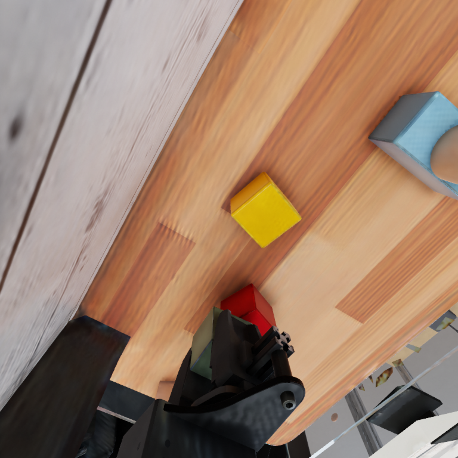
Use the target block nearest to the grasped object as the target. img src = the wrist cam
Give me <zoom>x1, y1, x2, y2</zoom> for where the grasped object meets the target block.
<zoom>150, 200, 340, 390</zoom>
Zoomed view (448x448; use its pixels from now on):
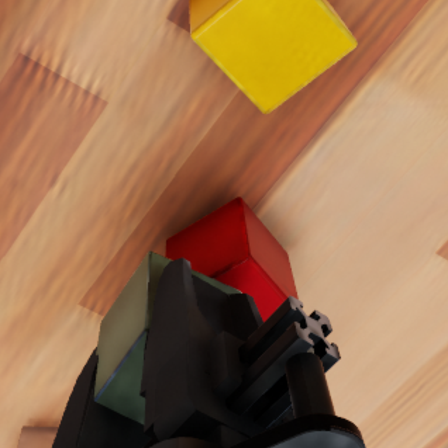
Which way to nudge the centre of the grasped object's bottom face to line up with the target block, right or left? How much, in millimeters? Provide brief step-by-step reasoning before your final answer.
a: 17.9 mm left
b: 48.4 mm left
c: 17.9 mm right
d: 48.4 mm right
Leading end at [170, 306], target block at [233, 312]
Gap along the axis ≈ 3.9 mm
Pushed straight on, it lands at [170, 295]
Its miss has a component of 62.5 px left
Scale that way ≈ 3.49 px/mm
Offset = 62.5 / 3.49 = 17.9 mm
=> c
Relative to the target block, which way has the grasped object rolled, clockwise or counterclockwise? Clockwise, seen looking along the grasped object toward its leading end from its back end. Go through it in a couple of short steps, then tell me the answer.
Across its leading end, its midline runs from [124, 285] to [215, 325]
Matched to the target block, that would run from [138, 272] to [200, 338]
So it's rolled about 24° counterclockwise
=> counterclockwise
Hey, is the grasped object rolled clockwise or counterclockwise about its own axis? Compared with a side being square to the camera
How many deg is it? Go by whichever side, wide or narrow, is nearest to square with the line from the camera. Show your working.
Across its leading end, its midline runs from [124, 285] to [215, 325]
Square to the camera, that would run from [118, 306] to [222, 306]
So it's rolled about 29° clockwise
=> clockwise, 29°
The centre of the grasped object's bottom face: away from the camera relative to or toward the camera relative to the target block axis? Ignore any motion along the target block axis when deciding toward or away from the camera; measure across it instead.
toward
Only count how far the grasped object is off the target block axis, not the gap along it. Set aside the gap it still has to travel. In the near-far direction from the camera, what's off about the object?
It's too near the camera.
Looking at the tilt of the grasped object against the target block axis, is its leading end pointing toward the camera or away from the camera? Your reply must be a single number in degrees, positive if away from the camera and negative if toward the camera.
1
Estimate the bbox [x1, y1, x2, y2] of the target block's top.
[161, 255, 305, 365]
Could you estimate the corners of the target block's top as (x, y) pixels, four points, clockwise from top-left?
[161, 305], [248, 255], [305, 320], [220, 365]
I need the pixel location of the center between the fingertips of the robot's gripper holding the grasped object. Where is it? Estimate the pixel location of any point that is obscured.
[162, 326]
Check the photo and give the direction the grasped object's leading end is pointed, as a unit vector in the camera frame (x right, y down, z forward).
[-0.02, -0.38, 0.93]
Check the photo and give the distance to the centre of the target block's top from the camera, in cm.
19.7 cm
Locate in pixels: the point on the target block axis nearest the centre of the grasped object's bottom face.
[235, 323]
